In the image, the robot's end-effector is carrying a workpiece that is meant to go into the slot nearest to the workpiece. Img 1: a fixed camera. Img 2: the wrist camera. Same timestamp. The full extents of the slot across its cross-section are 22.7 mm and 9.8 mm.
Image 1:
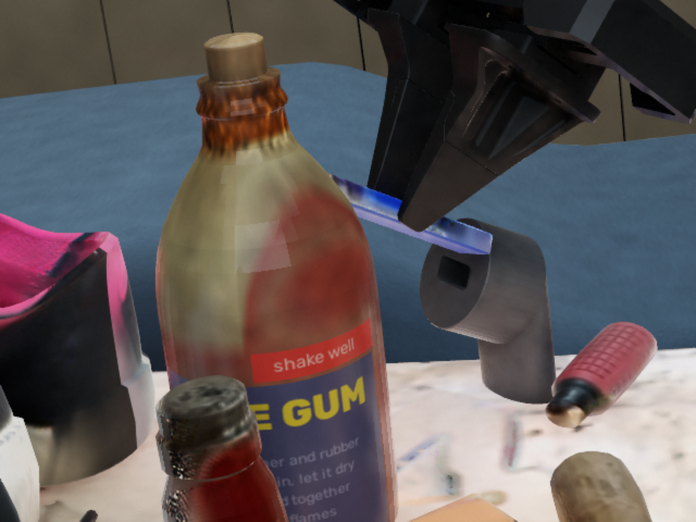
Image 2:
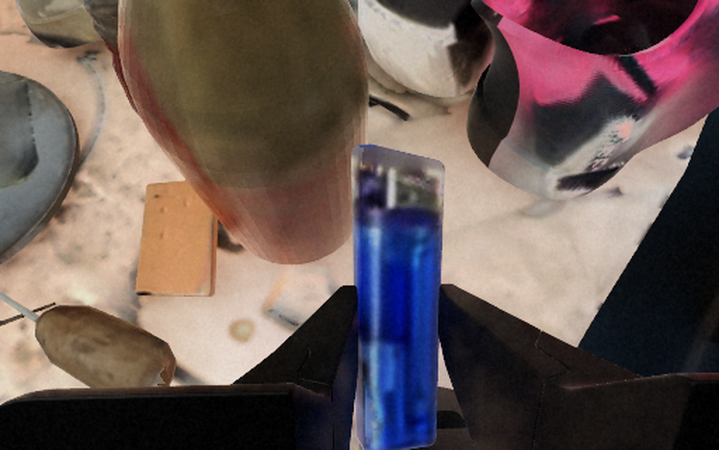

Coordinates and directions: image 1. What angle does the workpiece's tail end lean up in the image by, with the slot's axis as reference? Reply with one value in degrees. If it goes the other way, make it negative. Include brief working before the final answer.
Leading end at x=477, y=244
50 mm back along its center line: x=374, y=206
If it were straight, that would be at x=372, y=212
The difference has a component of 5.8 px up in the image
At about 2.7 px/mm, that's 5.8 / 2.7 = 2.1 mm
Its tail end leans asin(2.1 / 50) = 2° that way, so its leading end points down in the image
Final answer: +2
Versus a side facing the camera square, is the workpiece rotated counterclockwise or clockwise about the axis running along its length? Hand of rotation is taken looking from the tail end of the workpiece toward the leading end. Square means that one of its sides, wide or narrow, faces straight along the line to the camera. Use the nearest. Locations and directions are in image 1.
counterclockwise
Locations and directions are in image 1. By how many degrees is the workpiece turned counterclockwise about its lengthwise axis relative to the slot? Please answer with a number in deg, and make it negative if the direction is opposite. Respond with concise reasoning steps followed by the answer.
Across its leading end, its midline runs from x=475, y=254 to x=480, y=233
Matched to the slot, that would run from x=473, y=254 to x=481, y=233
So it's rolled about 11° counterclockwise
Final answer: +11
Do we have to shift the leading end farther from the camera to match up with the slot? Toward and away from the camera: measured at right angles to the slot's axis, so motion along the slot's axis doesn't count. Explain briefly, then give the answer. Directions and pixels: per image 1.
Image 1: leading end at x=477, y=244, slot at x=453, y=272
Image 2: leading end at x=395, y=443, slot at x=429, y=419
Let g be the gap along the axis, d the offset away from image 1's camera, and s the offset downward in image 1
s ≈ -13.4 mm
In image 1 it looks -5.9 mm out along the axis: 0.82 g + 0.57 d + 0.01 s = -5.9
In image 2 it looks -9.3 mm across the axis (right is positive): 0.97 d - 0.26 s = -9.3
Solving: g = 2.1 mm, d = -13.2 mm
Final answer: yes
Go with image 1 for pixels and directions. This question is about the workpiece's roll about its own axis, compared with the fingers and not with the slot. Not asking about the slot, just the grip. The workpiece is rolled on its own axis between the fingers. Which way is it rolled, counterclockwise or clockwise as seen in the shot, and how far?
Counterclockwise, 11°
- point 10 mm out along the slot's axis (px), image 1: x=433, y=266
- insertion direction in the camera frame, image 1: [0.82, 0.23, 0.52]
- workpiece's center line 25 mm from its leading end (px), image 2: x=396, y=359
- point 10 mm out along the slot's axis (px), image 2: x=429, y=389
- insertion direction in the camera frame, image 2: [0.01, 0.99, 0.11]
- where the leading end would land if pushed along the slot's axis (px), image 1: x=482, y=245
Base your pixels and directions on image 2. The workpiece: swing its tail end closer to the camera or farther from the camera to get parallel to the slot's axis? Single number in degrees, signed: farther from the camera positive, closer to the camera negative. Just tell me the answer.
+2
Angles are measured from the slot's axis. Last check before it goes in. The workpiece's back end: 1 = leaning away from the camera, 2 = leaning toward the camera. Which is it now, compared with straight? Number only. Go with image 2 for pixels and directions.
2
